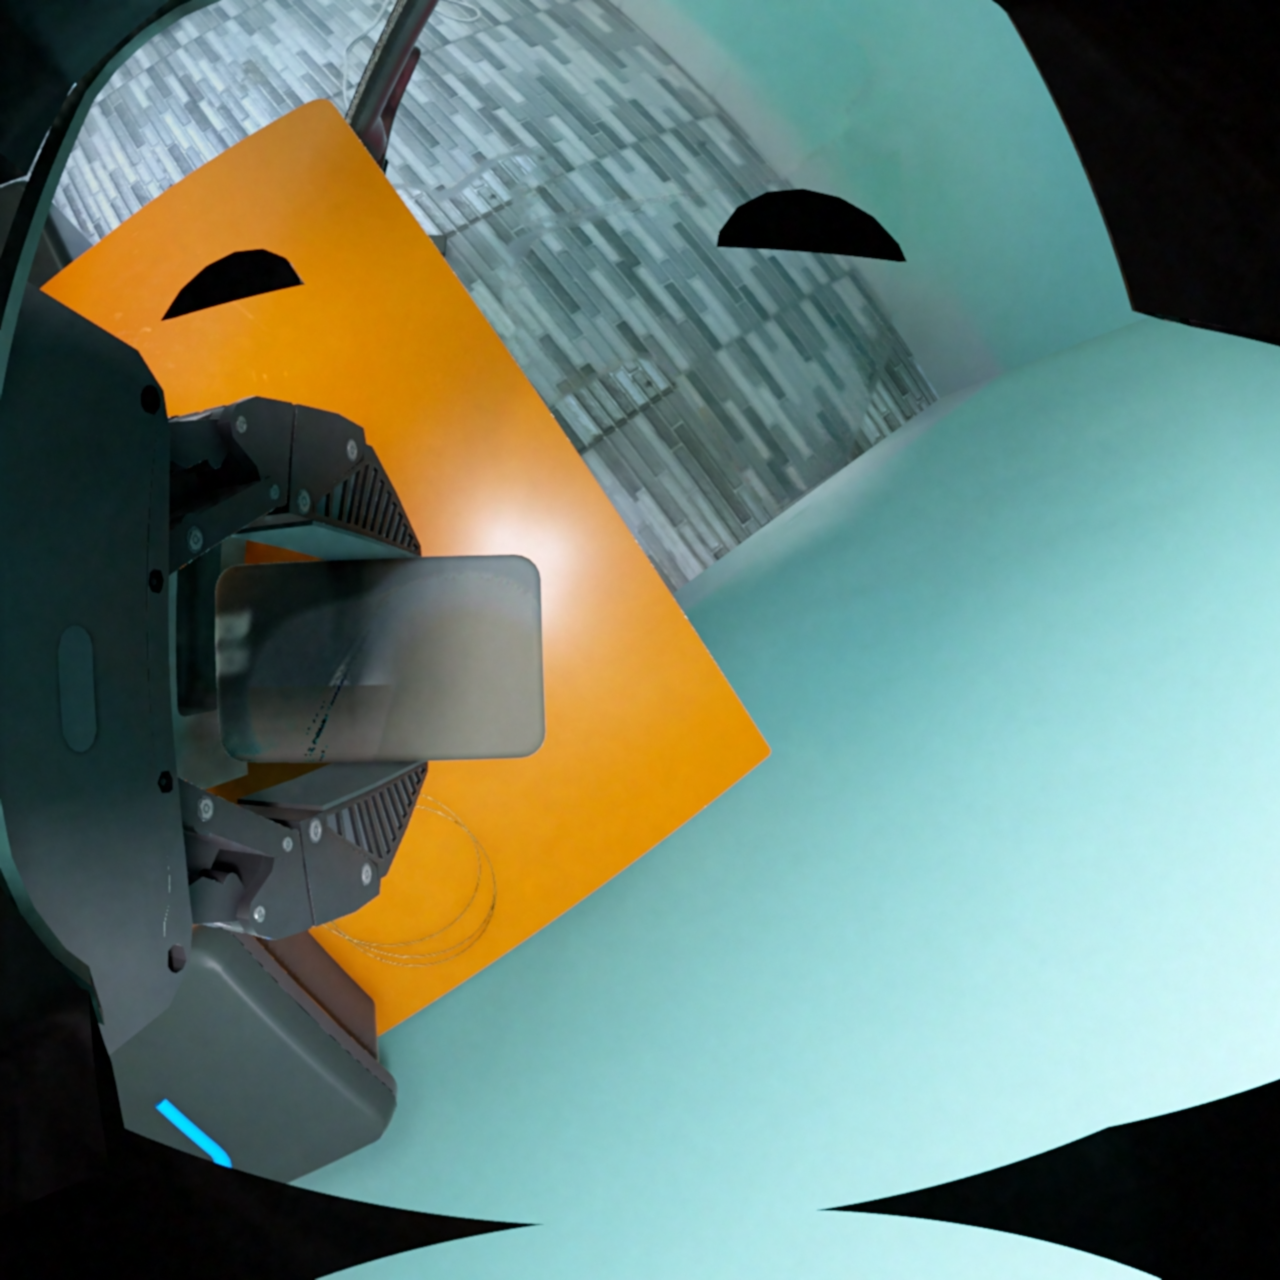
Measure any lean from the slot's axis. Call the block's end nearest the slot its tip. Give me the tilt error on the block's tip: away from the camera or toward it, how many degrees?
Toward the camera, 15.1°
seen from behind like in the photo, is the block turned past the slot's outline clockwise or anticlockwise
clockwise
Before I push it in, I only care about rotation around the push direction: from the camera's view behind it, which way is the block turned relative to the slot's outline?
Clockwise
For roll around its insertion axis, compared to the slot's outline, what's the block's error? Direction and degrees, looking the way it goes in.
Clockwise 3.0°
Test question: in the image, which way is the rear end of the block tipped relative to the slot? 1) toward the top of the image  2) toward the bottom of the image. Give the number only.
1
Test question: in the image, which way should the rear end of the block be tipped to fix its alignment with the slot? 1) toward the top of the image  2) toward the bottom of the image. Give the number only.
2
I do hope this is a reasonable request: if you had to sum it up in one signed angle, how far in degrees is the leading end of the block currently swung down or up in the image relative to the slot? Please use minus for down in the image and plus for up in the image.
-3.8°
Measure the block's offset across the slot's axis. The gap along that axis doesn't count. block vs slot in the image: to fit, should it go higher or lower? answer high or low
high
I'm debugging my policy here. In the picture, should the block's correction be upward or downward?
Upward
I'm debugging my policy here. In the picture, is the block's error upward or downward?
Downward
